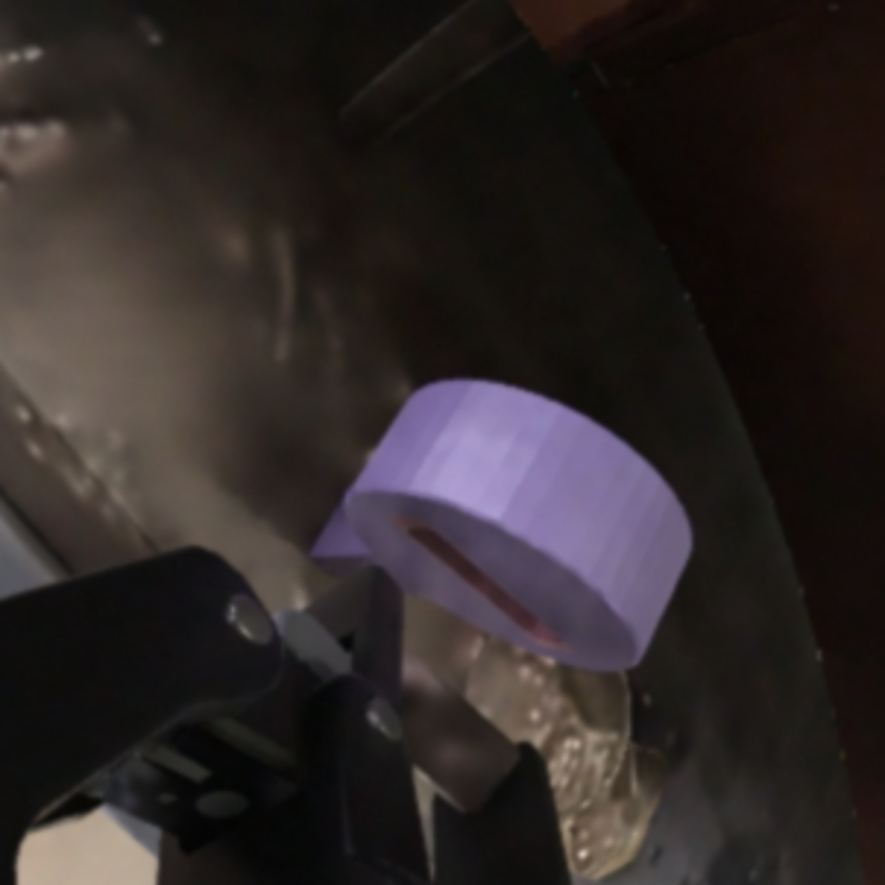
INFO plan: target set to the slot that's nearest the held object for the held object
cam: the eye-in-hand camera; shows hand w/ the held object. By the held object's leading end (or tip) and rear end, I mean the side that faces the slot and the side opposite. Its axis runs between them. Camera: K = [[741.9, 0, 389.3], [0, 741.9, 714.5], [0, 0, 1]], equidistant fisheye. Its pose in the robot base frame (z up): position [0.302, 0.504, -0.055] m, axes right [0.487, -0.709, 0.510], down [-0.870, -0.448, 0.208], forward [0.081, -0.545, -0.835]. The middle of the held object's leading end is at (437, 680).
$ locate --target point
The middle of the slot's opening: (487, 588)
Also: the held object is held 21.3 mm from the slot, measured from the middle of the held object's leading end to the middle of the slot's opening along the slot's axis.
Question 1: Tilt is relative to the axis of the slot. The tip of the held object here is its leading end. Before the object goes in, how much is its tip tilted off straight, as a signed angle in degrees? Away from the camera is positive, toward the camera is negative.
+4°

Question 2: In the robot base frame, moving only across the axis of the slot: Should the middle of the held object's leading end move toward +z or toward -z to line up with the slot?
-z

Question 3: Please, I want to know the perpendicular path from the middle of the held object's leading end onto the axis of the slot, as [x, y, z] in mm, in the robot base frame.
[0.0, -4.9, -7.0]
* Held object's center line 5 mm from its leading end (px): (418, 701)

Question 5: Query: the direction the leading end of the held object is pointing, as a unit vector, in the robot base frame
[0.98, -0.20, 0.05]

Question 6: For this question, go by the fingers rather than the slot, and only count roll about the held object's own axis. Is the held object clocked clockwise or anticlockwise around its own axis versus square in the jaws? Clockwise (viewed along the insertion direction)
Anticlockwise

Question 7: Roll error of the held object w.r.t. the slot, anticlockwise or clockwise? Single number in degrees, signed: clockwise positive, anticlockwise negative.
-28
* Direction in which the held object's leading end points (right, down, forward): [0.64, -0.75, 0.14]

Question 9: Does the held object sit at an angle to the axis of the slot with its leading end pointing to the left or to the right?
Right
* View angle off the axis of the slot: 73°

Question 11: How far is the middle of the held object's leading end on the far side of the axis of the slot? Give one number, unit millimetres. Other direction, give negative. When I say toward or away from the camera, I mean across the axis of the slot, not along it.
-8.5

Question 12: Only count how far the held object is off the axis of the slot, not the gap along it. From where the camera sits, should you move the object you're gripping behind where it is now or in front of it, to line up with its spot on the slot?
Behind
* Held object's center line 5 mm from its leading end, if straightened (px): (423, 705)

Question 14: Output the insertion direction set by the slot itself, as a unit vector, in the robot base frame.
[1.00, 0.00, 0.00]
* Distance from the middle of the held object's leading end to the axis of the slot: 8.5 mm
